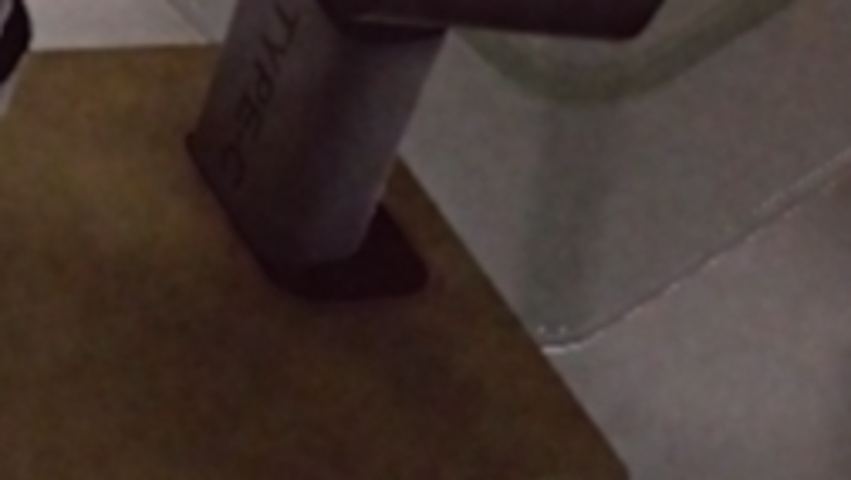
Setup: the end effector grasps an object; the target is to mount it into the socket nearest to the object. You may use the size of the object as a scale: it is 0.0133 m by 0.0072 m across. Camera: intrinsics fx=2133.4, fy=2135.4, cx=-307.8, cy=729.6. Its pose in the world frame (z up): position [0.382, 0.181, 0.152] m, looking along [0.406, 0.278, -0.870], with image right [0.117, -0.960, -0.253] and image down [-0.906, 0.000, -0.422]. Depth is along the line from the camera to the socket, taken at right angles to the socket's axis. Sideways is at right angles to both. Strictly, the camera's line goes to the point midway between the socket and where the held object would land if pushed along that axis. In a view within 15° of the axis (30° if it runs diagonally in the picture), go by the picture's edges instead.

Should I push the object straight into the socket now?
Not yet. Swing the object's back end 4° to the right and 3° away from the viewer, pivoting on its leading end. Move the object 2 mm to the right and 2 mm away from the viewer. Then guide it straight in.

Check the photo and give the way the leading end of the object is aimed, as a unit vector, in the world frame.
[-0.22, 0.30, -0.93]

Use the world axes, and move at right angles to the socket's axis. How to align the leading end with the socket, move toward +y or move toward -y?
-y

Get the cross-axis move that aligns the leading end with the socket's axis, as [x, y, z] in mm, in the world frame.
[1.4, -2.5, -1.4]

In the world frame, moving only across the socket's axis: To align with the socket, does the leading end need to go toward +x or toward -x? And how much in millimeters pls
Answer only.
1 mm +x
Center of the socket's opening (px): [304, 207]
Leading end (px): [272, 193]
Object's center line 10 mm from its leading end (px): [321, 60]
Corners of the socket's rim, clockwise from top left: [170, 125], [322, 117], [446, 293], [285, 306]
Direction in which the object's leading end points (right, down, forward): [-0.07, 0.59, 0.80]
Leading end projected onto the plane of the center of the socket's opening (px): [263, 213]
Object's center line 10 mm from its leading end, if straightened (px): [334, 59]
